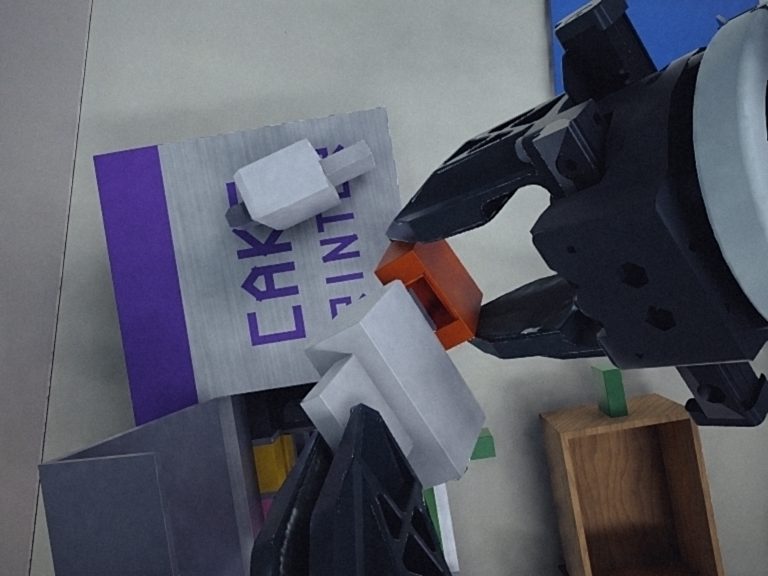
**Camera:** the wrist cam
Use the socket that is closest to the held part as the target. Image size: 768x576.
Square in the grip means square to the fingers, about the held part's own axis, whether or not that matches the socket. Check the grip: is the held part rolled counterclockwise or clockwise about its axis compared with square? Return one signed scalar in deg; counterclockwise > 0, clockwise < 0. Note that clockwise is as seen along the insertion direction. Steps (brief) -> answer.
Across its leading end, its midline runs from x=404, y=291 to x=427, y=327
Square in the fingers, that would run from x=402, y=292 to x=429, y=326
So it's rolled about 6° clockwise
=> -6
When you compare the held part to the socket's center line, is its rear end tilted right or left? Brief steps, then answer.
Leading end at x=415, y=309
50 mm back along its center line: x=345, y=403
If it were straight, that would be at x=372, y=419
The difference has a component of 31.4 px left
At about 4.58 px/mm, that's 31.4 / 4.58 = 6.9 mm
Its rear end leans asin(6.9 / 50) = 8° that way, so its leading end points right
=> Left
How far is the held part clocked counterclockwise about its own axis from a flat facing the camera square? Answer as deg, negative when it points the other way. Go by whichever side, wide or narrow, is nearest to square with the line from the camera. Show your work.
Across its leading end, its midline runs from x=404, y=291 to x=427, y=327
Square to the camera, that would run from x=398, y=296 to x=433, y=322
So it's rolled about 24° clockwise
=> -24
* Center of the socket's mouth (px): x=424, y=304
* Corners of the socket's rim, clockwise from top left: x=394, y=290, x=422, y=274, x=454, y=318, x=426, y=333
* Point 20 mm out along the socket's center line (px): x=411, y=340
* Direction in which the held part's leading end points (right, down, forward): [0.35, -0.38, 0.85]
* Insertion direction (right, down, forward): [0.23, -0.45, 0.86]
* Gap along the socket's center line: 3.9 mm
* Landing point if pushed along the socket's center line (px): x=418, y=302
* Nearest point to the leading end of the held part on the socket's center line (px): x=422, y=311
